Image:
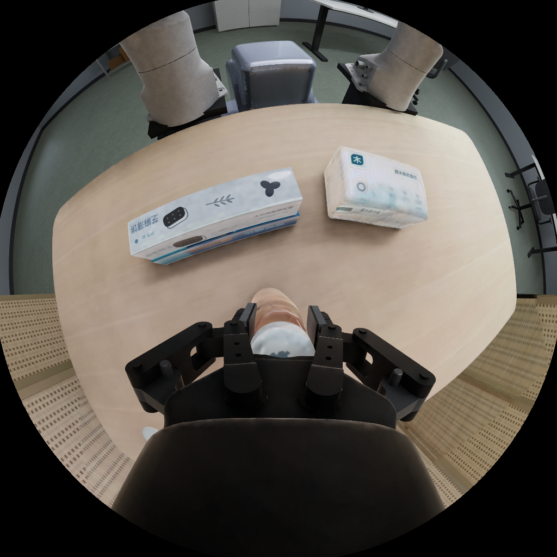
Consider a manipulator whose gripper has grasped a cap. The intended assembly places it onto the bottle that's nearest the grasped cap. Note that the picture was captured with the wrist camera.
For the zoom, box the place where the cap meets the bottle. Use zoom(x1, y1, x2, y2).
zoom(210, 290, 320, 400)
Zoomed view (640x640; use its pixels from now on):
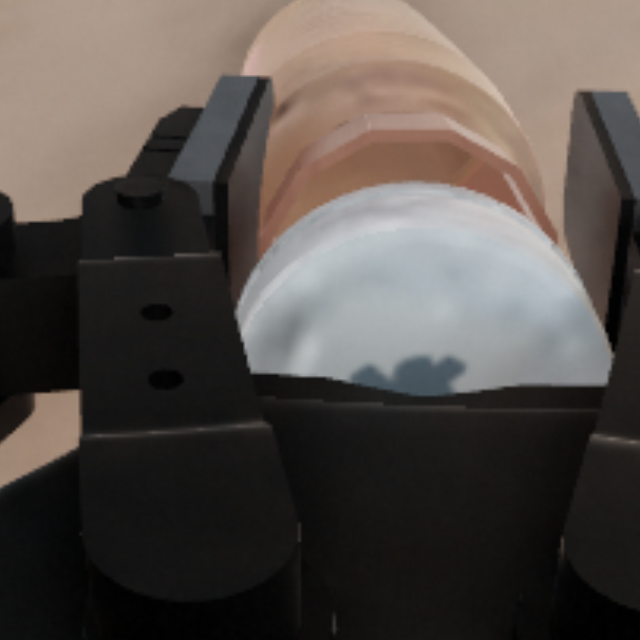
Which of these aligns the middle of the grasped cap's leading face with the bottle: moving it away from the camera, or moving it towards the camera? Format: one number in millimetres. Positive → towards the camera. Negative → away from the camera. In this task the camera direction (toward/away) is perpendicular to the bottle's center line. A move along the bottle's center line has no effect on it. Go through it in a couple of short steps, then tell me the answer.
Leading end at [413, 358], bottle at [409, 275]
Gap along the axis ≈ 4.8 mm
Pushed straight on, it lands at [410, 344]
Its miss has a component of 68.4 px away from the camera
Scale that way ≈ 8.17 px/mm
Offset = 68.4 / 8.17 = 8.4 mm
Answer: 8.4
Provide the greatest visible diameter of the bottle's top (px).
303
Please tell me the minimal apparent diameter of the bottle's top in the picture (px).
285
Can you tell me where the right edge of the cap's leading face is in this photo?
[592, 318]
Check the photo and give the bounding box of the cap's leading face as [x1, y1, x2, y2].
[231, 181, 594, 519]
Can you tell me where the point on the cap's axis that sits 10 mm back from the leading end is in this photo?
[416, 388]
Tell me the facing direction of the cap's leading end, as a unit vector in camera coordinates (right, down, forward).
[-0.01, 0.05, 1.00]
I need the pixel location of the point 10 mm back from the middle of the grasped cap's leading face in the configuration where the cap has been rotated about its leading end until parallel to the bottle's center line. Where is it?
[420, 390]
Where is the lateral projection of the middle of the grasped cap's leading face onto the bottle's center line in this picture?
[412, 286]
